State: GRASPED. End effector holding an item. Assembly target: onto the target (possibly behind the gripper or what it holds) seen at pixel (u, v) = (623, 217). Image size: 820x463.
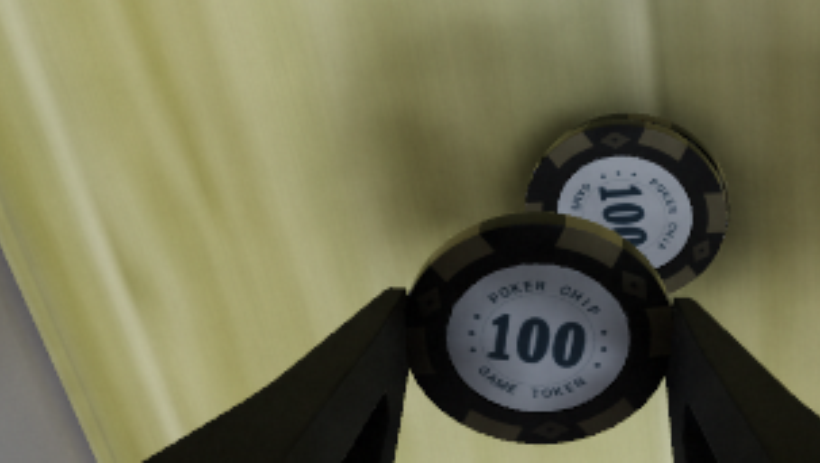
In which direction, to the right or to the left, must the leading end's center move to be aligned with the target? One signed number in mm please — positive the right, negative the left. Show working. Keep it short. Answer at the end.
Leading end at [538, 326], target at [623, 217]
Gap along the axis ≈ 38.7 mm
Pushed straight on, it lands at [568, 197]
Its miss has a component of 57.9 px to the left
Scale that way ≈ 5.02 px/mm
Offset = 57.9 / 5.02 = 11.5 mm
So: 11.5
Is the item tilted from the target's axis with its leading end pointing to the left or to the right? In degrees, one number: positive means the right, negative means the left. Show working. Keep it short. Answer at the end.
Leading end at [538, 326]
10 mm back along its center line: [536, 375]
If it were straight, that would be at [527, 374]
The difference has a component of 9.2 px to the right
At about 7.24 px/mm, that's 9.2 / 7.24 = 1.3 mm
Its rear end leans asin(1.3 / 10) = 7° that way, so its leading end points to the left
So: -7
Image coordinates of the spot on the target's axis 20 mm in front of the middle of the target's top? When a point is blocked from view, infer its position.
[618, 277]
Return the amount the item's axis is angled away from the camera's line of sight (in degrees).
40°
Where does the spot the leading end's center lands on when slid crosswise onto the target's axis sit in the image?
[612, 353]
